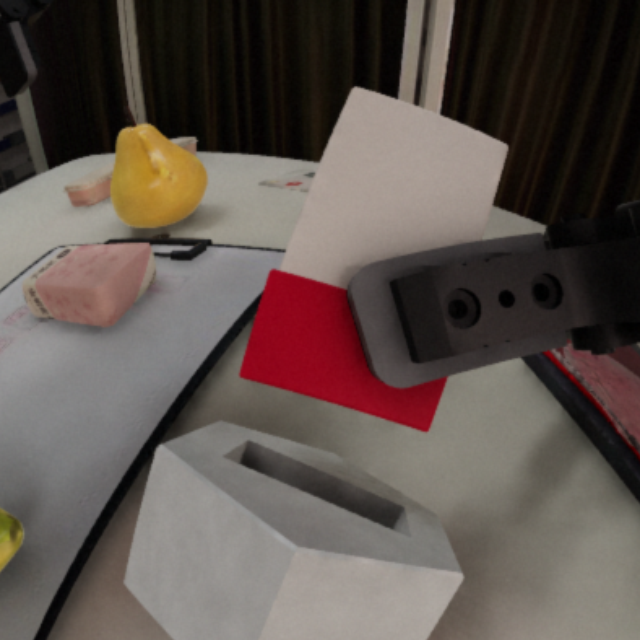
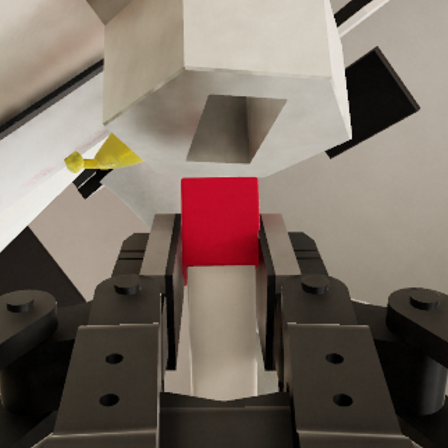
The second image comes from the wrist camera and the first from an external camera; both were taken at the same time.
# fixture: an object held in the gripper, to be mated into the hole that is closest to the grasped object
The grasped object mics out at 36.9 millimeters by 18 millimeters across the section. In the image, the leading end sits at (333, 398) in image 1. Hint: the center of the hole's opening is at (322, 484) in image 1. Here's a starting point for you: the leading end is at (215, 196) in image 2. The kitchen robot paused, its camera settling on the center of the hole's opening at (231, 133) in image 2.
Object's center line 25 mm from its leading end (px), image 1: (371, 281)
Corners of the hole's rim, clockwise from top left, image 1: (221, 456), (248, 439), (404, 507), (411, 538)
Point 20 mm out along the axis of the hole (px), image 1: (363, 391)
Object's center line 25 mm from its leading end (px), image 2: (218, 293)
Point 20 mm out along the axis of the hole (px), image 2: (235, 205)
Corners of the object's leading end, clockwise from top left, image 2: (180, 176), (258, 175), (243, 213), (181, 214)
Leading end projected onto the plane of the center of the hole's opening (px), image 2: (213, 140)
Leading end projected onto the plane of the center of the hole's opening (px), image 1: (302, 470)
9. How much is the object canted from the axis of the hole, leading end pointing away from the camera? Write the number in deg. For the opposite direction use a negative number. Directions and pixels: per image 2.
-6
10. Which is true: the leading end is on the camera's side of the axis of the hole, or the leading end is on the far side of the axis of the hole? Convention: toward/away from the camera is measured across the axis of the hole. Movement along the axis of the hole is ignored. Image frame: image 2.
Far side
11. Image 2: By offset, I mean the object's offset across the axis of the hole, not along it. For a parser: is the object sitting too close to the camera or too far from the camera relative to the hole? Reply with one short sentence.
It is too far from the camera.
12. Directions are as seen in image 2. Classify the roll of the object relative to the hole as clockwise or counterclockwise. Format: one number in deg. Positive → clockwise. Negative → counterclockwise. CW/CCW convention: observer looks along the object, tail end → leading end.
-8
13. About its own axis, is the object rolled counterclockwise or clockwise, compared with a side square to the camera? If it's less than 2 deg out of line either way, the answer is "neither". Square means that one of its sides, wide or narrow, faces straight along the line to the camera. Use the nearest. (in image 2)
Clockwise
